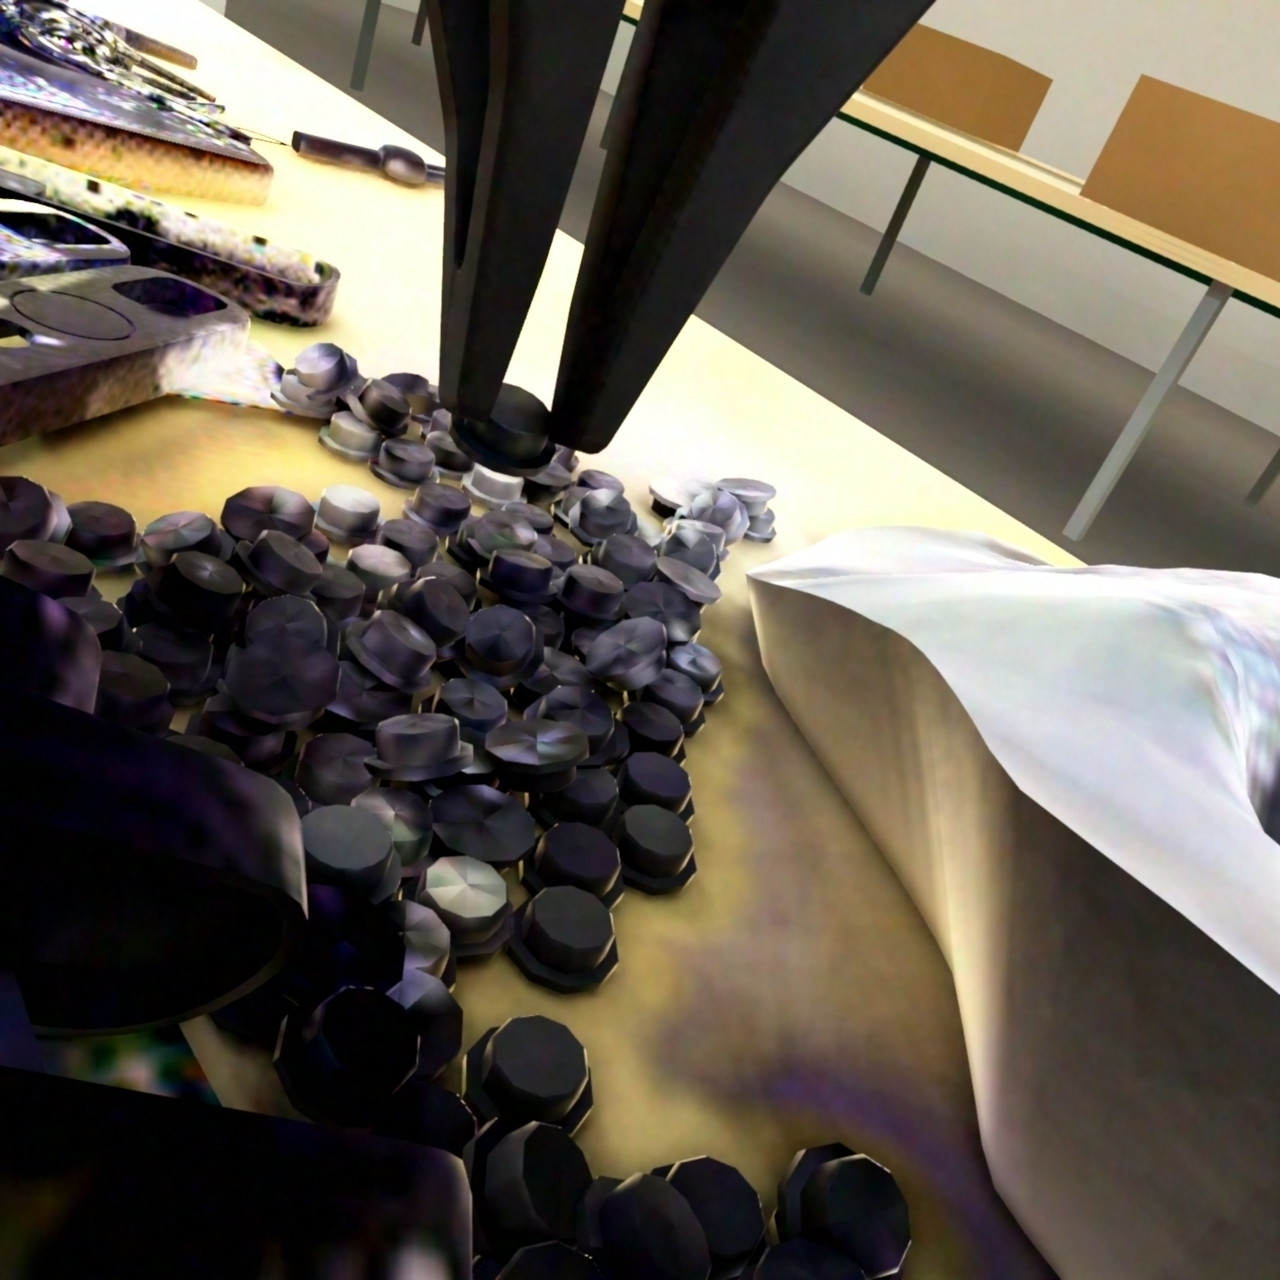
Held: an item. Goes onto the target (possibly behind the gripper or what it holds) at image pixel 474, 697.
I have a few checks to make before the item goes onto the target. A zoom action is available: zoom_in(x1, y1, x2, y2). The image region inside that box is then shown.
zoom_in(190, 250, 730, 790)
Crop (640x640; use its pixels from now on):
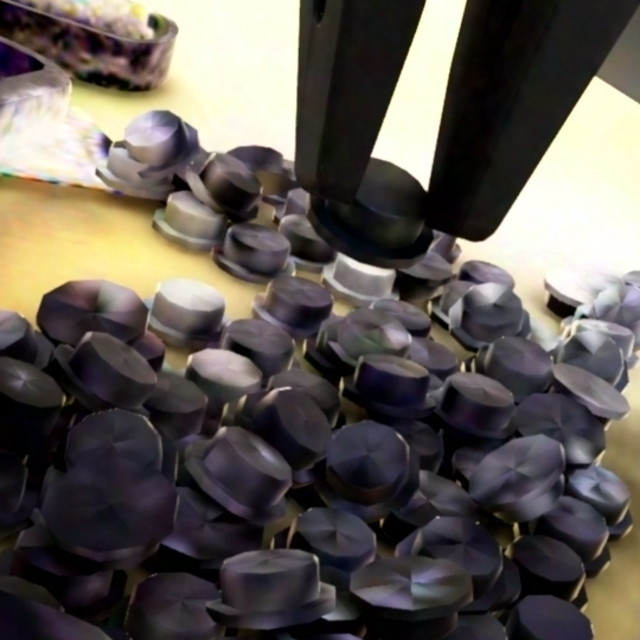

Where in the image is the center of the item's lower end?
(368, 225)

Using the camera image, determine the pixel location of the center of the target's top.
(336, 530)

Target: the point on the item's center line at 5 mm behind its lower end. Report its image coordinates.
(385, 186)

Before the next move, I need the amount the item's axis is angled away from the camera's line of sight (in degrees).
56.2°

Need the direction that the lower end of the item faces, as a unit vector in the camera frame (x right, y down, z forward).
[-0.41, 0.66, 0.63]

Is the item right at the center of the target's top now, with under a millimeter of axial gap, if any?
no

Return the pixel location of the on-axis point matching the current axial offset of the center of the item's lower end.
(429, 252)

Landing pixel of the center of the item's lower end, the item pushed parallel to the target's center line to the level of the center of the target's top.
(282, 504)

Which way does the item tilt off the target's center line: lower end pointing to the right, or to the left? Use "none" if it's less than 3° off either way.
left

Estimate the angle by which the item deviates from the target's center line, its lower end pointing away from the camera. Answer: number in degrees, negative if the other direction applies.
+12.0

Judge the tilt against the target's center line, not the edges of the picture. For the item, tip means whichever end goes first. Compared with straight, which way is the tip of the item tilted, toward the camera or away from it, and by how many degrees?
Away from the camera, 12.0°

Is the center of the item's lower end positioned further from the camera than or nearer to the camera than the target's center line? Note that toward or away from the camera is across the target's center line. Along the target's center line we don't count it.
further

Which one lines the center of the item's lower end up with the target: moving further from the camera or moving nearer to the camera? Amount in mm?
nearer, 2 mm
